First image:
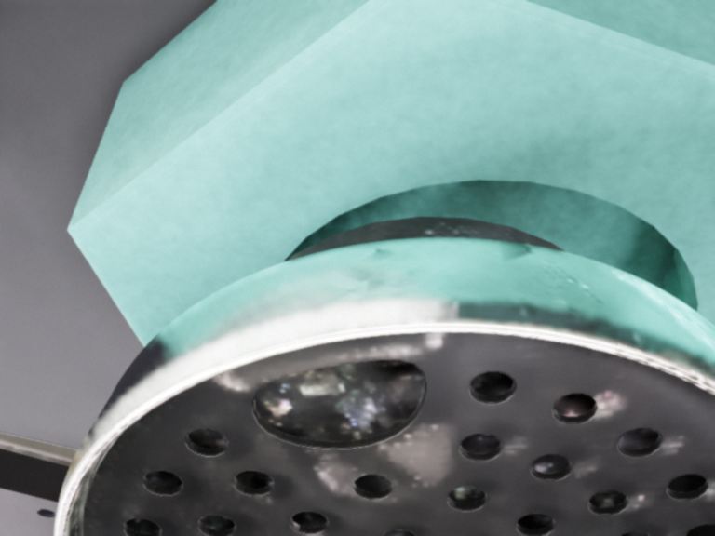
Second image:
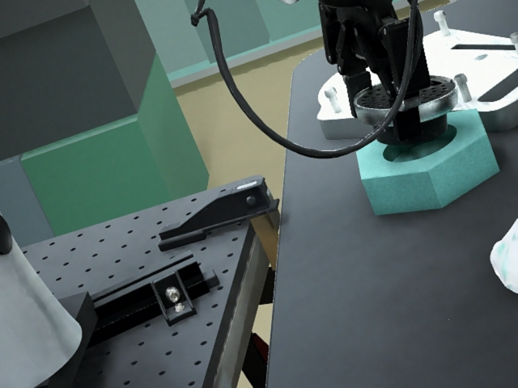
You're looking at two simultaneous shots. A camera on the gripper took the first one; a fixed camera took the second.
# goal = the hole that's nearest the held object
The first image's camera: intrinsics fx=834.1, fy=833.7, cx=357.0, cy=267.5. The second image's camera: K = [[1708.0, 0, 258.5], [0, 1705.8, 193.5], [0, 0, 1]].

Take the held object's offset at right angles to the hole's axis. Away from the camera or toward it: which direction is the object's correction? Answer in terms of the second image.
Toward the camera.

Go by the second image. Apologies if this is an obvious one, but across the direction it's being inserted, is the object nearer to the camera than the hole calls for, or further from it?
further

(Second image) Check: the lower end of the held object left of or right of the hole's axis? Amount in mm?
3.3 mm left

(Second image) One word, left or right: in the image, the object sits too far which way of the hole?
left

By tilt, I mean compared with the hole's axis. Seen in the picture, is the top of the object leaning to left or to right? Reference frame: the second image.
right

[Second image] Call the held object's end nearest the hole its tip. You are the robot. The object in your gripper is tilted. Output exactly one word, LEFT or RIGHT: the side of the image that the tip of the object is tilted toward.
LEFT

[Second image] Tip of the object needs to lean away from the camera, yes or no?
Yes

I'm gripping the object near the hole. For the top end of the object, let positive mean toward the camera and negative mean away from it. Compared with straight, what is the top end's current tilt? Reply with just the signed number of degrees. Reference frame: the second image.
-4

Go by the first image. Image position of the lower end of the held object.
[428, 380]

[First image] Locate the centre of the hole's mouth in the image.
[475, 334]

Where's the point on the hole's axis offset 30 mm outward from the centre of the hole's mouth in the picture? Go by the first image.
[485, 512]

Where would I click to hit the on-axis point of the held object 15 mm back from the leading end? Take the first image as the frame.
[430, 457]

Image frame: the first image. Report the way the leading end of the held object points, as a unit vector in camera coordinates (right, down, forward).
[0.05, -0.61, 0.79]

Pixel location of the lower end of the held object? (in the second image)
[411, 132]

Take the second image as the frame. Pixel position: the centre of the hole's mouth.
[419, 142]

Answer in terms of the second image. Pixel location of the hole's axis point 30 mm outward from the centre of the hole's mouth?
[408, 111]

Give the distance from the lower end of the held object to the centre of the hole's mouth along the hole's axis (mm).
8.4

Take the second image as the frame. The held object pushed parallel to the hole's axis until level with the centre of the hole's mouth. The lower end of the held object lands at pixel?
[414, 141]

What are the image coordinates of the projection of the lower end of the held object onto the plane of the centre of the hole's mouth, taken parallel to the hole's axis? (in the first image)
[427, 337]

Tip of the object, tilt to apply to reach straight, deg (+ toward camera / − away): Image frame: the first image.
11°
